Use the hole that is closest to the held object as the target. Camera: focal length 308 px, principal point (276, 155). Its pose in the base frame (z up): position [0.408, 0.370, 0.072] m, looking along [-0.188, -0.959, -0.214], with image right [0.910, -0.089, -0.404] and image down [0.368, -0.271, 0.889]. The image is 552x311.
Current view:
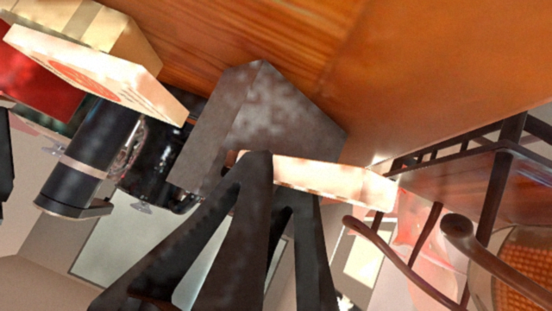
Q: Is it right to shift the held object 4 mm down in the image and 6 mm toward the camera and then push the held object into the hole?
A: No. That move goes the wrong way. Roll the held object 10° clockwise, as seen from its tail end. Shift the held object 4 mm down in the image and 6 mm away from the camera. Then guide it straight in.
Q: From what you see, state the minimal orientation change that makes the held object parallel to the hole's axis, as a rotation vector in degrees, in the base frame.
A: [0, 0, 1]
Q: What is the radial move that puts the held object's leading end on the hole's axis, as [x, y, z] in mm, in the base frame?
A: [4.3, -4.7, 2.5]
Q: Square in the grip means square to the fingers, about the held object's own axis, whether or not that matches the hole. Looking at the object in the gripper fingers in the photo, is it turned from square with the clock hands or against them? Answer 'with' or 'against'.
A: against
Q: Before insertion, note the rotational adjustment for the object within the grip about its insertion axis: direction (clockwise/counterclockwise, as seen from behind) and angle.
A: Clockwise, 11°
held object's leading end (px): (241, 163)
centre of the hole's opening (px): (244, 172)
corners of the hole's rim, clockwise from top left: (232, 148), (267, 170), (256, 194), (218, 175)
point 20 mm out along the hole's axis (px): (269, 178)
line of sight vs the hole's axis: 33°
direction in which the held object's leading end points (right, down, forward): [-0.63, -0.09, 0.77]
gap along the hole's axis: 4 mm
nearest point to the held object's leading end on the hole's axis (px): (249, 173)
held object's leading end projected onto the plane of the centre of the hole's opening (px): (236, 162)
